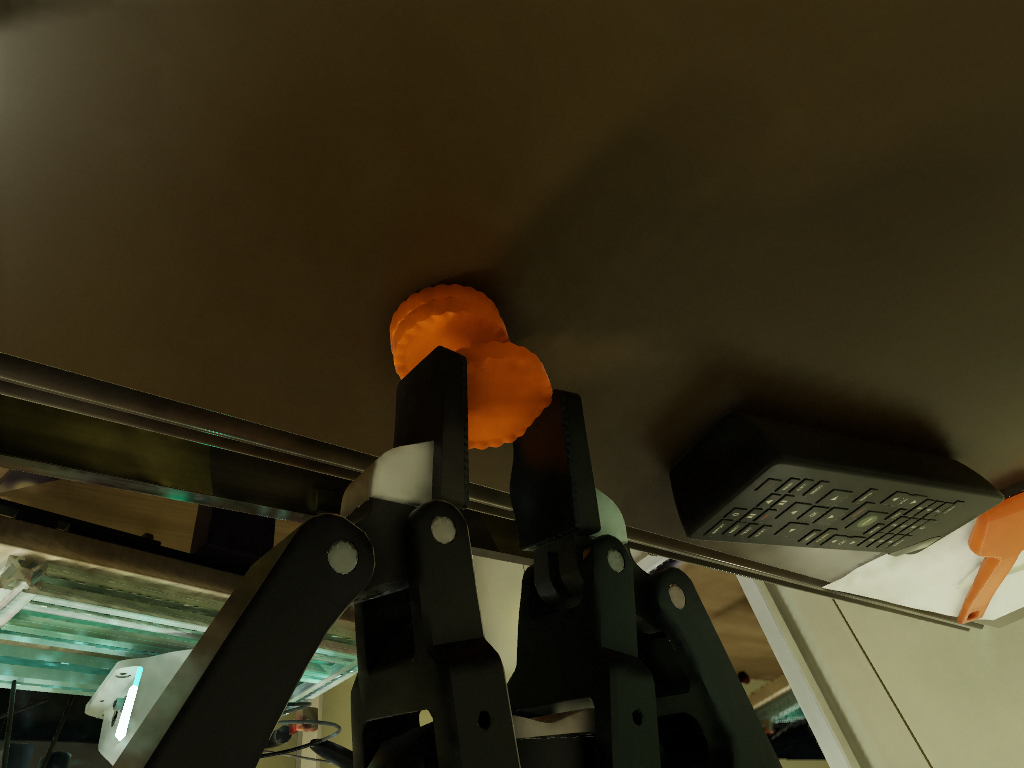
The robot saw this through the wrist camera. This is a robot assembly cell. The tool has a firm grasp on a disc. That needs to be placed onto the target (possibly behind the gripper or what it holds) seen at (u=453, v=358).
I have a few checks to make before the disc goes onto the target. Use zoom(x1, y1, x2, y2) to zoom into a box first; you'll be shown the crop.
zoom(340, 200, 620, 480)
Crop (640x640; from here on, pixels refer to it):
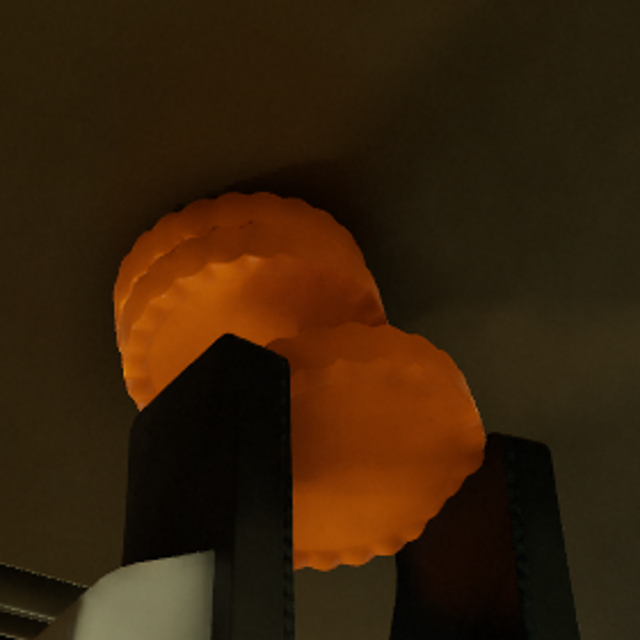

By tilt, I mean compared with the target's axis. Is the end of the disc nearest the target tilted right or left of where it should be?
left

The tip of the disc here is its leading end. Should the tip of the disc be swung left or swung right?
It should be swung right.

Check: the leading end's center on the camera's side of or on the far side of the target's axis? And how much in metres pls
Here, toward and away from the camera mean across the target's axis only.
0.0014 m to the camera's side

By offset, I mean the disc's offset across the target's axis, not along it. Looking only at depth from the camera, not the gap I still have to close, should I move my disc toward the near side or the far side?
Toward the far side.

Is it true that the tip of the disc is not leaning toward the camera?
Yes

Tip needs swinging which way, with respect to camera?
Toward the camera.

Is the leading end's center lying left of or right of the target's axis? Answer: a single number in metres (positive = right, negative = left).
0.0065
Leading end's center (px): x=331, y=432
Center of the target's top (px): x=259, y=362
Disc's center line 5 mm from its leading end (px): x=340, y=463
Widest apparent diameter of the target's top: 270 px
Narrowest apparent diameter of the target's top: 193 px
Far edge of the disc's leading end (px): x=348, y=523
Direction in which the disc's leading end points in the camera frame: [-0.22, -0.68, 0.70]

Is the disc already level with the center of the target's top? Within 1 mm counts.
No
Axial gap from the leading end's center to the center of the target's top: 0.0147 m
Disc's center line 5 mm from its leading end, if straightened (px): x=339, y=464
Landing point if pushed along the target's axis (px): x=311, y=343
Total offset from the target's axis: 0.0067 m
